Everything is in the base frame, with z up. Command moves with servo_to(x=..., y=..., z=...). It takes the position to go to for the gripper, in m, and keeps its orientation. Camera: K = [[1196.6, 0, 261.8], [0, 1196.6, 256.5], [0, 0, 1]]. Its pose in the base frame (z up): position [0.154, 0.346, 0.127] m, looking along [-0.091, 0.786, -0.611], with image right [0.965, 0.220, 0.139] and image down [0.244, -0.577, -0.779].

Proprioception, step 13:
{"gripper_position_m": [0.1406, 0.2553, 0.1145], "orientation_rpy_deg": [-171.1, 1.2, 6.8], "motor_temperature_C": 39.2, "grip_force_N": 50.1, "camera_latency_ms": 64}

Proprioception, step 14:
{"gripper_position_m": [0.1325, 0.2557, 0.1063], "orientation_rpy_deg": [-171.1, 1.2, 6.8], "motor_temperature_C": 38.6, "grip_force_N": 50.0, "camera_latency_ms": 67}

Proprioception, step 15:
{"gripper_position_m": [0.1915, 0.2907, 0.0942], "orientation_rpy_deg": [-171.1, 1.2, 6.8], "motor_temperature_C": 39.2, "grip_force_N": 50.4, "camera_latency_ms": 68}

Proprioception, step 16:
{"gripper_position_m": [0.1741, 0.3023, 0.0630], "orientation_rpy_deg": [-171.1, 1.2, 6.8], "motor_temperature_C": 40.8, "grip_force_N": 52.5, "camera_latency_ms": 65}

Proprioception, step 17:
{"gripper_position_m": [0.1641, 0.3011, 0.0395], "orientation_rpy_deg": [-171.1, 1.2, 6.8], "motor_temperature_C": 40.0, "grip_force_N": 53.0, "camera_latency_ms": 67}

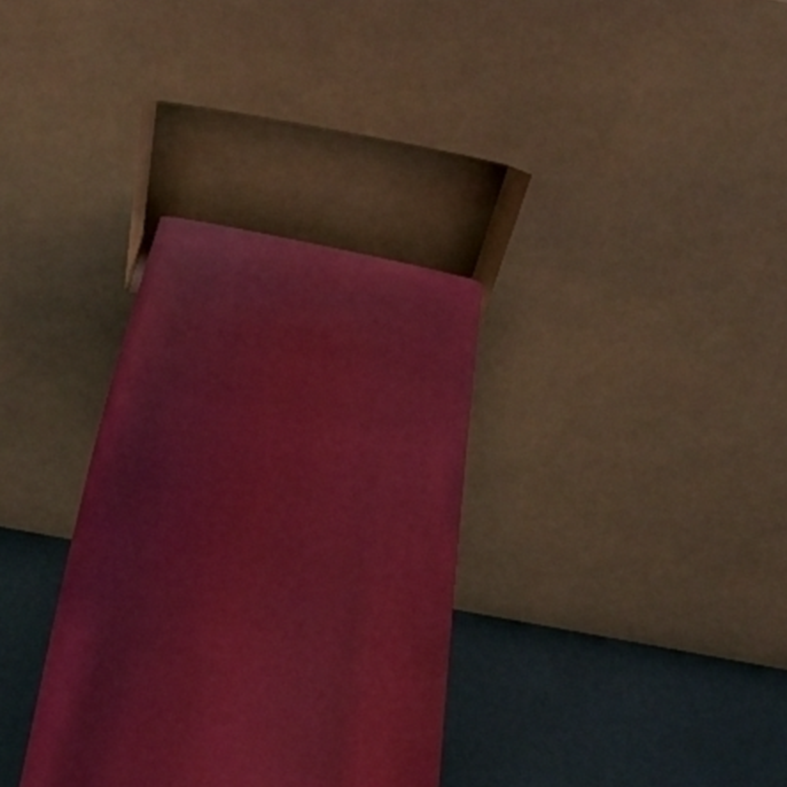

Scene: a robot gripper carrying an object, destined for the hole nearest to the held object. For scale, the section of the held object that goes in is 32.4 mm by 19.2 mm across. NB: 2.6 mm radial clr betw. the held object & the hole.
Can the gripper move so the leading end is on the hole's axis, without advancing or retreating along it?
servo_to(x=0.1636, y=0.3010, z=0.0481)

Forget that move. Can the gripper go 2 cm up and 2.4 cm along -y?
servo_to(x=0.1641, y=0.2771, z=0.0595)
